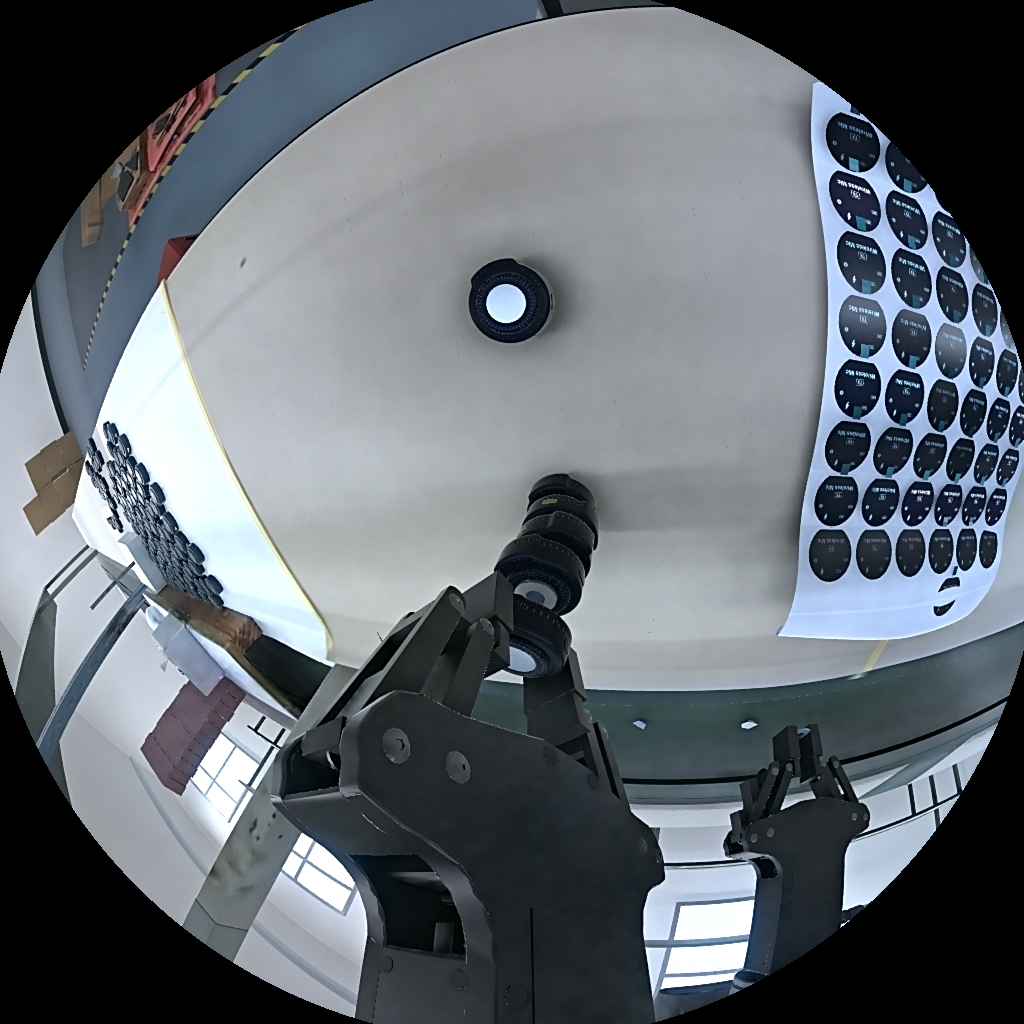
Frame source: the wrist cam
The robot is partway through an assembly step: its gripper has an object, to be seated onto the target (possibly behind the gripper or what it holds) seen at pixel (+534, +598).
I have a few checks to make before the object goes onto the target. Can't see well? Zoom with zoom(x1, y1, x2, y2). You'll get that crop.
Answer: zoom(410, 520, 570, 680)
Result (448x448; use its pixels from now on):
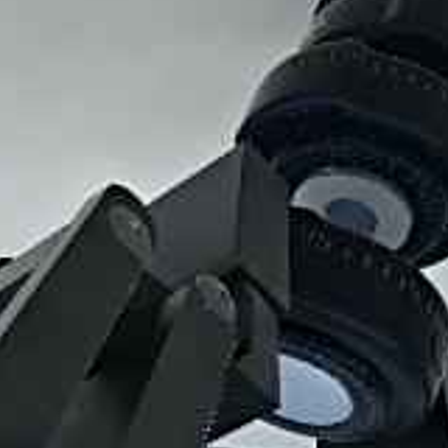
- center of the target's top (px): (349, 219)
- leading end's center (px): (322, 296)
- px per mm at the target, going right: 8.5
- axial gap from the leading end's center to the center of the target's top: 10.7 mm
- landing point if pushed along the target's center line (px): (345, 227)
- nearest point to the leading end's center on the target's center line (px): (327, 288)
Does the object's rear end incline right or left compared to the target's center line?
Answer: left
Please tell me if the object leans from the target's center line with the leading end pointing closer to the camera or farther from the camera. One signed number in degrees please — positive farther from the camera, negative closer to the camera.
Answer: -4
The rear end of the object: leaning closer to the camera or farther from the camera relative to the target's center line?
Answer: farther
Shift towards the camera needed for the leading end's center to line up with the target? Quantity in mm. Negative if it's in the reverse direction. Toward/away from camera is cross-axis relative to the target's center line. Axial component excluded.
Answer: 1.6
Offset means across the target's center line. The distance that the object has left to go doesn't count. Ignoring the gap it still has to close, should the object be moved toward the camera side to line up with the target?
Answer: Yes
